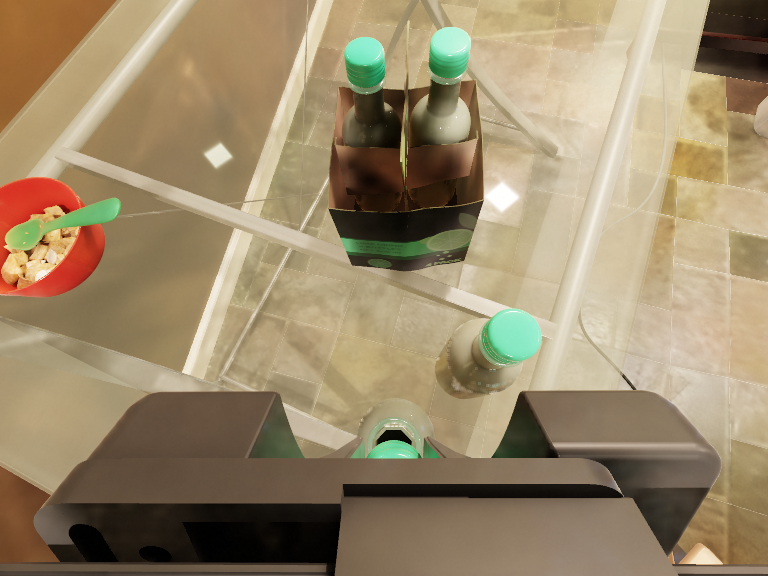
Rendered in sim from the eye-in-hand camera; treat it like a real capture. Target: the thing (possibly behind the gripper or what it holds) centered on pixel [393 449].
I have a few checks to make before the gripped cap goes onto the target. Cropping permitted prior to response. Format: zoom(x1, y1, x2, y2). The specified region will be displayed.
zoom(300, 390, 460, 550)
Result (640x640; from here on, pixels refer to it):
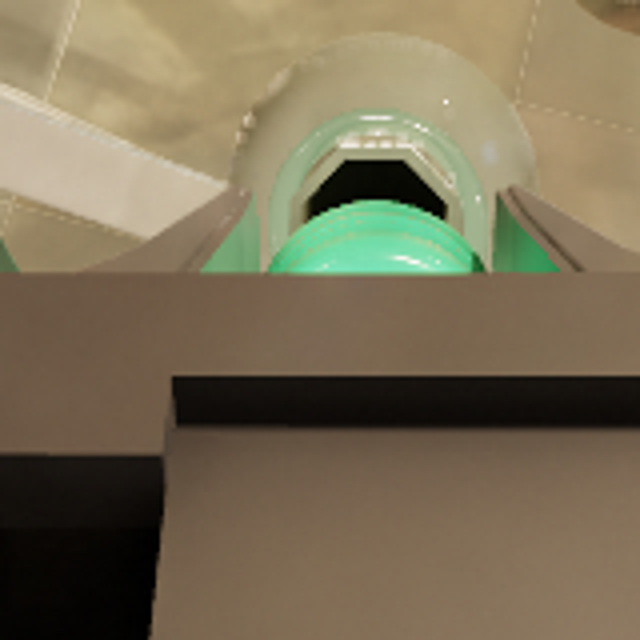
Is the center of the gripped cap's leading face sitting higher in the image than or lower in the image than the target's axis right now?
lower
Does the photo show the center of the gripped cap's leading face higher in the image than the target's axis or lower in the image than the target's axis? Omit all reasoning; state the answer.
lower
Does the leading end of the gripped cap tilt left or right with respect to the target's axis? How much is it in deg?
Unclear from this view: probably between 11° left and 33° right. A closer look or another angle would help.
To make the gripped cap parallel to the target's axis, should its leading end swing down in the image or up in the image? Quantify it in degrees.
Hard to tell from this view: probably between 23° up and 22° down. I'd look again from closer, or from another side.
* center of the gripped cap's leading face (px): (376,333)
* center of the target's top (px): (374,236)
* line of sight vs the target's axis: 5°
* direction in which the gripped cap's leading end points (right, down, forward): [0.01, 0.18, 0.98]
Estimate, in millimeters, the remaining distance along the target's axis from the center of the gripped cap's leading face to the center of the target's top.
Can't tell exactly when looking along the axis: probably 1 to 20 mm. A side view would help.
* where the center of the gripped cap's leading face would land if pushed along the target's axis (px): (378,318)
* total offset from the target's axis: 8.2 mm
